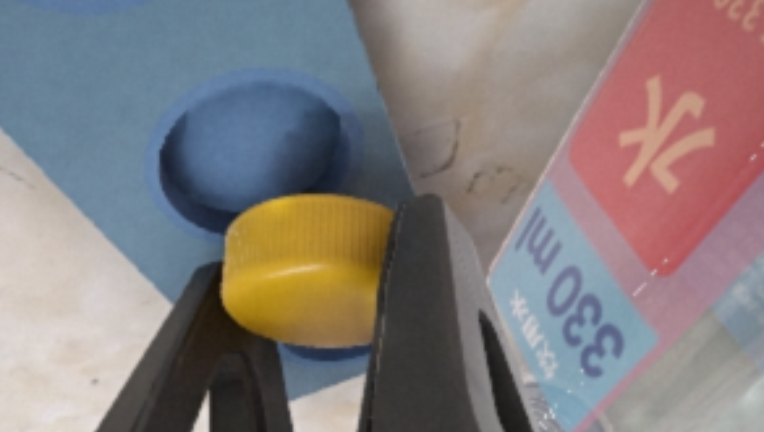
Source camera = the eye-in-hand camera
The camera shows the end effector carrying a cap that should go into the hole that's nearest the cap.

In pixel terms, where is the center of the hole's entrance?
(256, 167)
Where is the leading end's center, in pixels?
(322, 248)
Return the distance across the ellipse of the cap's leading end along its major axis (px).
196
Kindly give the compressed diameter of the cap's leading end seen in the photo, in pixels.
96
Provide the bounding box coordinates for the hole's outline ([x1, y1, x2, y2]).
[158, 81, 349, 236]
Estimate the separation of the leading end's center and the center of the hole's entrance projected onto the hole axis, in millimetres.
16
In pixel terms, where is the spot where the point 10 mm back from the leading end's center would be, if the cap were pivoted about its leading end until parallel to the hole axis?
(337, 298)
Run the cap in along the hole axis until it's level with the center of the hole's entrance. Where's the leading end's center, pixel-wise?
(302, 181)
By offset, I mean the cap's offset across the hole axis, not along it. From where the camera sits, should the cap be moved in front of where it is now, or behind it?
in front
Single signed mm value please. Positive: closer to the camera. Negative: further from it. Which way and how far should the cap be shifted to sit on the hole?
6
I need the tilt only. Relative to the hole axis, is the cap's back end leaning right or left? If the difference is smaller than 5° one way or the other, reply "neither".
left
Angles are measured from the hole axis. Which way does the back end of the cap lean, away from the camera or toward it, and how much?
Away from the camera, 12 degrees.
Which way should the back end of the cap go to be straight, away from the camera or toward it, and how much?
Toward the camera, 12 degrees.
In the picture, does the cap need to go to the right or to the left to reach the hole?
It needs to go to the left.
